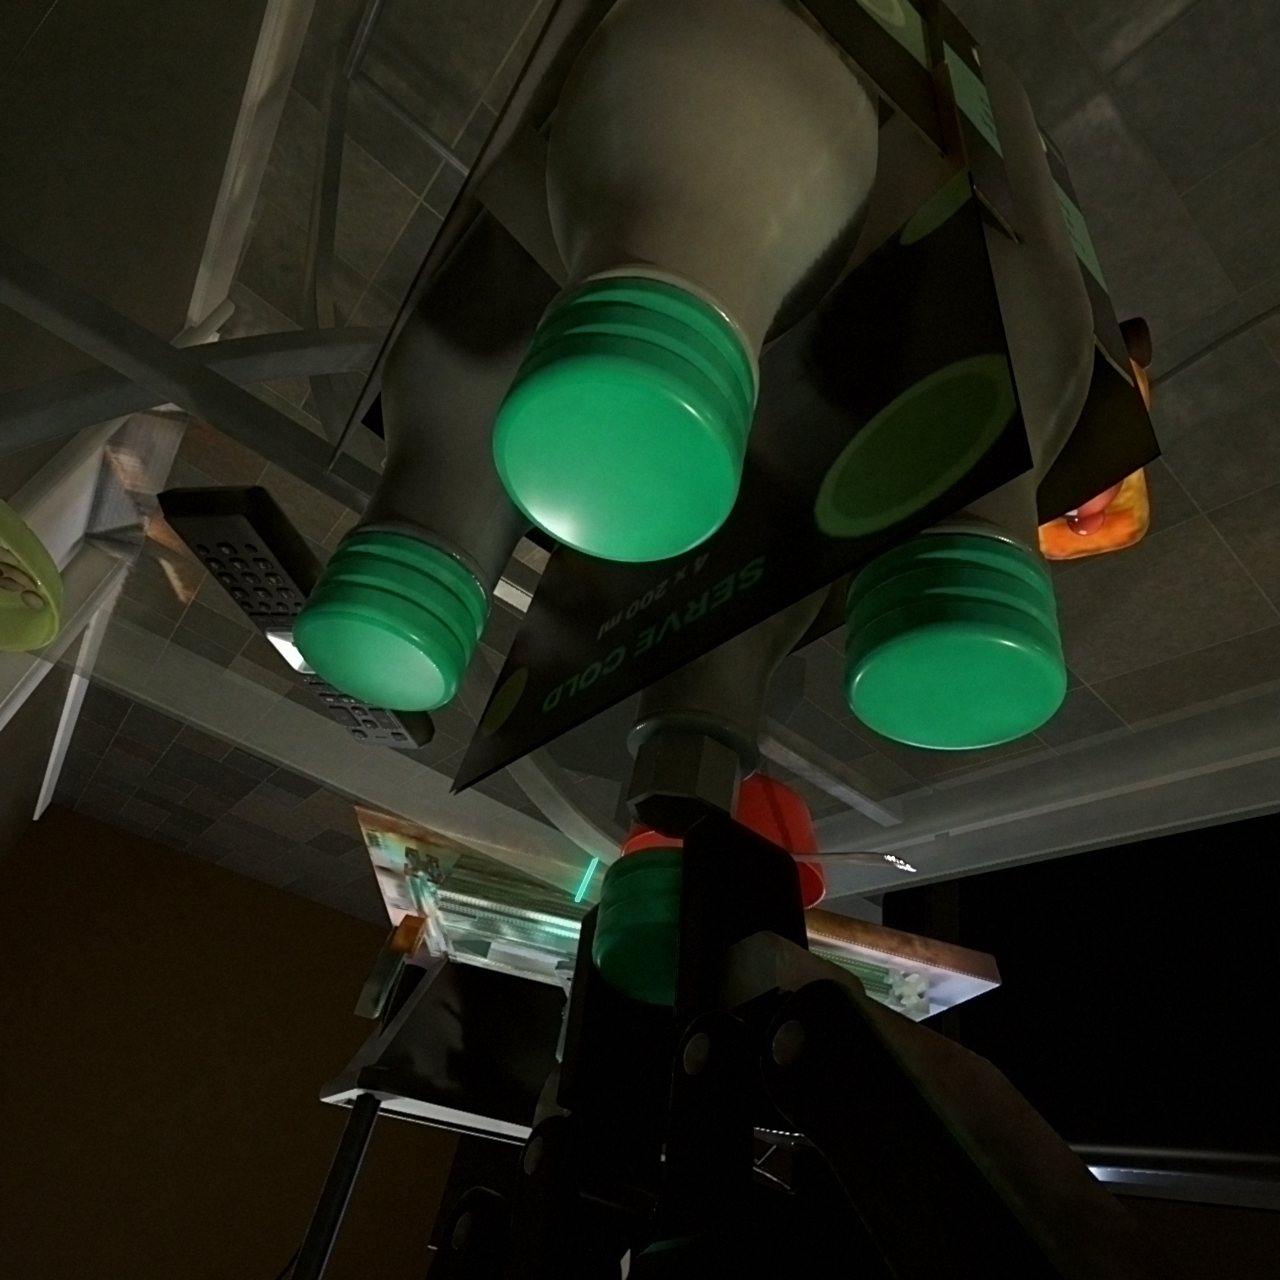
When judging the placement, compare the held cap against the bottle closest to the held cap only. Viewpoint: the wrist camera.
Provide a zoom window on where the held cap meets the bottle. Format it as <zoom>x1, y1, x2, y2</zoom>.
<zoom>500, 750, 830, 1080</zoom>
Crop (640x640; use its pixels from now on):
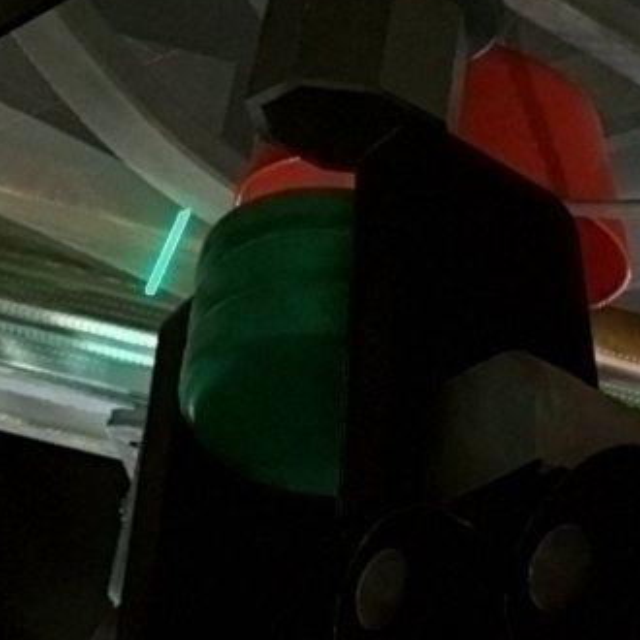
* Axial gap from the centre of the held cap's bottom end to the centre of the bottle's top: 1.0 cm
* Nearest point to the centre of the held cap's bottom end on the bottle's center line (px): (329, 232)
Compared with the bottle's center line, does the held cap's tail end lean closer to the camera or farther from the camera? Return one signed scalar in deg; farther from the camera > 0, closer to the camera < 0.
-17
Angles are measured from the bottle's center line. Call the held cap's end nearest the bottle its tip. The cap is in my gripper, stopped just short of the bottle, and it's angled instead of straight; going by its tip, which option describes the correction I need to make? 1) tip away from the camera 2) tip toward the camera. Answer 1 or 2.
2
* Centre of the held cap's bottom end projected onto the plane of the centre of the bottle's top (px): (350, 173)
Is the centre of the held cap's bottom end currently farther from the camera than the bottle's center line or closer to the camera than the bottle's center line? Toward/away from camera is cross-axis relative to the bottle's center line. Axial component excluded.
Farther
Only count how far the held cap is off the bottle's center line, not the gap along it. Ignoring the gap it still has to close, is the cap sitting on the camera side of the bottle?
No
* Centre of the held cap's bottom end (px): (332, 271)
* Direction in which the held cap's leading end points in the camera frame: [0.09, -0.58, 0.81]
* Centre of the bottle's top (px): (348, 130)
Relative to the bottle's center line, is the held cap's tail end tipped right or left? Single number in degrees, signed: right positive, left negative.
5
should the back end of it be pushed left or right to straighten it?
left
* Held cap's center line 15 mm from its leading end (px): (322, 418)
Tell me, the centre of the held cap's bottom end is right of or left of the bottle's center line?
Right
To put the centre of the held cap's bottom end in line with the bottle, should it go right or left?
Left
